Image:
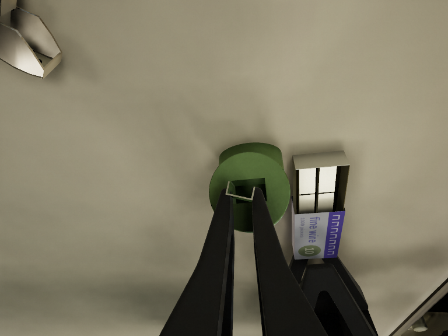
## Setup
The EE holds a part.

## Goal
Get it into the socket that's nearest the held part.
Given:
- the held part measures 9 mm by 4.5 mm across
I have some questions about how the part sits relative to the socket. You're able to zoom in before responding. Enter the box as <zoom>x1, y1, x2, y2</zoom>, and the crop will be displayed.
<zoom>200, 140, 300, 240</zoom>
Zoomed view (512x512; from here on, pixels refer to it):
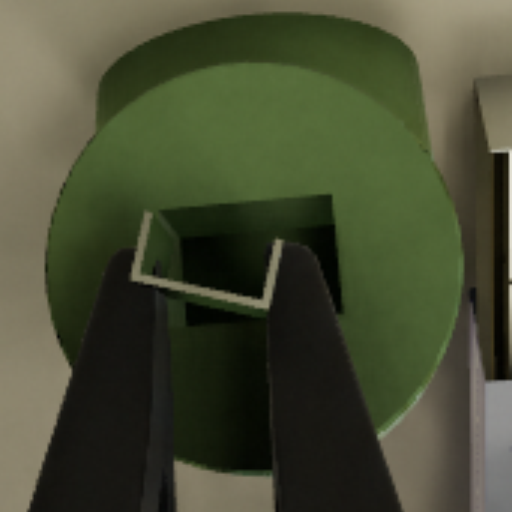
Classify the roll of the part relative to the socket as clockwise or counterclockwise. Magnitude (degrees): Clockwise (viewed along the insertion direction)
Clockwise, 17°
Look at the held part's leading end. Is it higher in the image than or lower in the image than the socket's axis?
Lower
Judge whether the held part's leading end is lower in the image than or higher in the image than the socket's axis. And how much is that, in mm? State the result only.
Lower, 1.8 mm
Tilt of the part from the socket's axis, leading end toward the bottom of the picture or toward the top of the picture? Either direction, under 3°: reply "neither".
Up
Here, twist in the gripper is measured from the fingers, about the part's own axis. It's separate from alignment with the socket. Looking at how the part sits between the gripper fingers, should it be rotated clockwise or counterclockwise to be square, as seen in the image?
Counterclockwise
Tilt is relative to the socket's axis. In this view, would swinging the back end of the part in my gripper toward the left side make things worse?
No
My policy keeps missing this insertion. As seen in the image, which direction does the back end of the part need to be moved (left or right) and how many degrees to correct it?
Left, 4 degrees
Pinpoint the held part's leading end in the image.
(218, 279)
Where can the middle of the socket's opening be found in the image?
(249, 260)
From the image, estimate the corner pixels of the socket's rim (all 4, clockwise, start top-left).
(158, 209), (331, 193), (343, 313), (166, 328)
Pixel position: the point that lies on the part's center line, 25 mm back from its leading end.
(206, 260)
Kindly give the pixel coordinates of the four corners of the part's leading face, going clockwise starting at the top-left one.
(168, 240), (279, 263), (267, 319), (157, 295)
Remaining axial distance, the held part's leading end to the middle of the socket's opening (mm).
Can't tell exactly from nearly end-on: roughly 0 to 12 mm. A side view would settle it.
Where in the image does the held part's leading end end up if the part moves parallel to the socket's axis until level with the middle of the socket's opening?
(221, 283)
